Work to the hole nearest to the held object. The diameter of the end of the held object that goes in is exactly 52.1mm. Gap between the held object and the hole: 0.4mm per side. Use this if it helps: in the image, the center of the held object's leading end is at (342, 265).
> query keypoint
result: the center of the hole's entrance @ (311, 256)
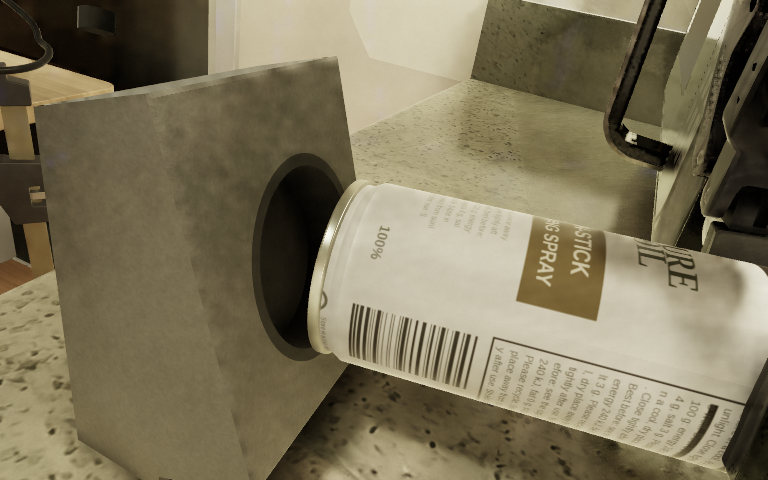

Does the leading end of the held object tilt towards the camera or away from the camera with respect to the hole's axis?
towards
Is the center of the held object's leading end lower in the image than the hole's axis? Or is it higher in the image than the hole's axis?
lower
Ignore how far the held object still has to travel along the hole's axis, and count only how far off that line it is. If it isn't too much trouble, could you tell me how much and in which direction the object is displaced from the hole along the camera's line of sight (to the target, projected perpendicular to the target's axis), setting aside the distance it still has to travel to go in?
3 mm away from the camera
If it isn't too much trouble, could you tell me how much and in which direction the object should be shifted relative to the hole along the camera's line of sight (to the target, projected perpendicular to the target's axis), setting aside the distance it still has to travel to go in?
3 mm toward the camera
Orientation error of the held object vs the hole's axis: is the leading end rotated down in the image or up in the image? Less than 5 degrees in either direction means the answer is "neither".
up
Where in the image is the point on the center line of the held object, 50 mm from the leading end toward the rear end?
(513, 309)
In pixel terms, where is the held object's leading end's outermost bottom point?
(321, 350)
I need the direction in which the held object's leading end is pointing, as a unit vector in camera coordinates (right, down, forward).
[-0.95, -0.23, 0.20]
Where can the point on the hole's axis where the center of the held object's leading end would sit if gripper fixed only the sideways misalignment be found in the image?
(337, 257)
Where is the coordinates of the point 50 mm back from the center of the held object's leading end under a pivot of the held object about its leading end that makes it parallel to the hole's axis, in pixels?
(517, 269)
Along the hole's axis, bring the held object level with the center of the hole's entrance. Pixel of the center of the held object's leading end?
(316, 264)
